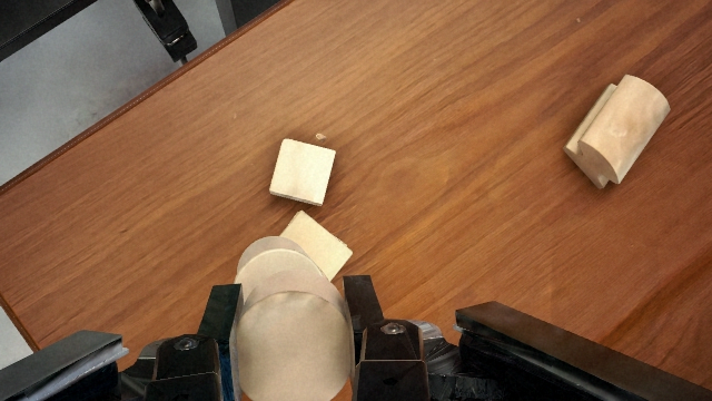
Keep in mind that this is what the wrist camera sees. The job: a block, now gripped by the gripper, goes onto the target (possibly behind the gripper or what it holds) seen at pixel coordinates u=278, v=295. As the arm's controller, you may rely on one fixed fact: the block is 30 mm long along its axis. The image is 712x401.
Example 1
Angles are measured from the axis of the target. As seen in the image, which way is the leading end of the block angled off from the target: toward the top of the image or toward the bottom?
top

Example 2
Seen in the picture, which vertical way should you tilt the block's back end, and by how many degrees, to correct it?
Up, 9°

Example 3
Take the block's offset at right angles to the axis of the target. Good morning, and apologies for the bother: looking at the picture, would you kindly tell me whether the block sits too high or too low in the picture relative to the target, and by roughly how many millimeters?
Too low, by 6 mm

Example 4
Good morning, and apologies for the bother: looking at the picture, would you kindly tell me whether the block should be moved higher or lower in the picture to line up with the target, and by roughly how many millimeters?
Higher, by 6 mm

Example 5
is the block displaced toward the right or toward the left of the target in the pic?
toward the right
